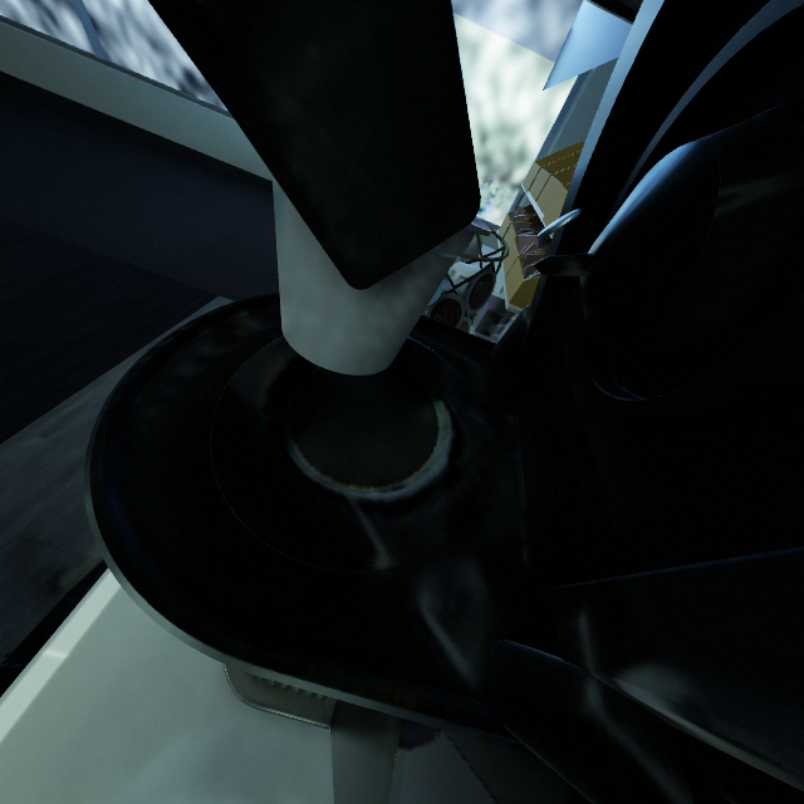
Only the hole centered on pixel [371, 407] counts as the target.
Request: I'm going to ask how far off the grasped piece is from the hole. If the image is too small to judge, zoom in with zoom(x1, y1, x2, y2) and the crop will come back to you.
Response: zoom(140, 160, 560, 580)
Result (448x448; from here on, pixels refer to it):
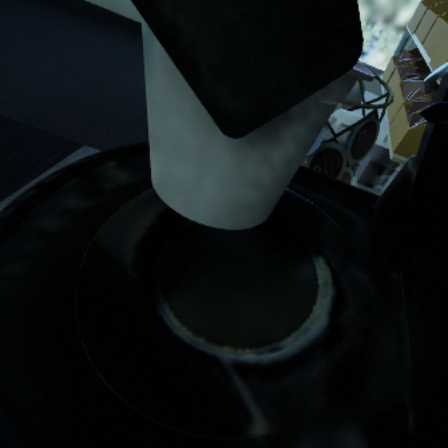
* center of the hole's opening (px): (247, 263)
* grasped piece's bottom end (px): (216, 190)
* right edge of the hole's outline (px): (331, 276)
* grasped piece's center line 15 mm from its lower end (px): (228, 145)
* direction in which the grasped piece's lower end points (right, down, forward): [-0.39, 0.64, 0.67]
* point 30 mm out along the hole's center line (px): (270, 182)
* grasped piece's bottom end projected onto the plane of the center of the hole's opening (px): (215, 206)
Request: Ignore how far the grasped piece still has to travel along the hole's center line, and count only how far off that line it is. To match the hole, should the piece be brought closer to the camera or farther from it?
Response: Closer
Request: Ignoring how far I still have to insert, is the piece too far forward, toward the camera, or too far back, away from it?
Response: It's too far back.
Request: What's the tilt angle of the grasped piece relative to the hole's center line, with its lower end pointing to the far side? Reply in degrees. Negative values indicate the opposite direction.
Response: -7
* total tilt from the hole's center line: 11 degrees
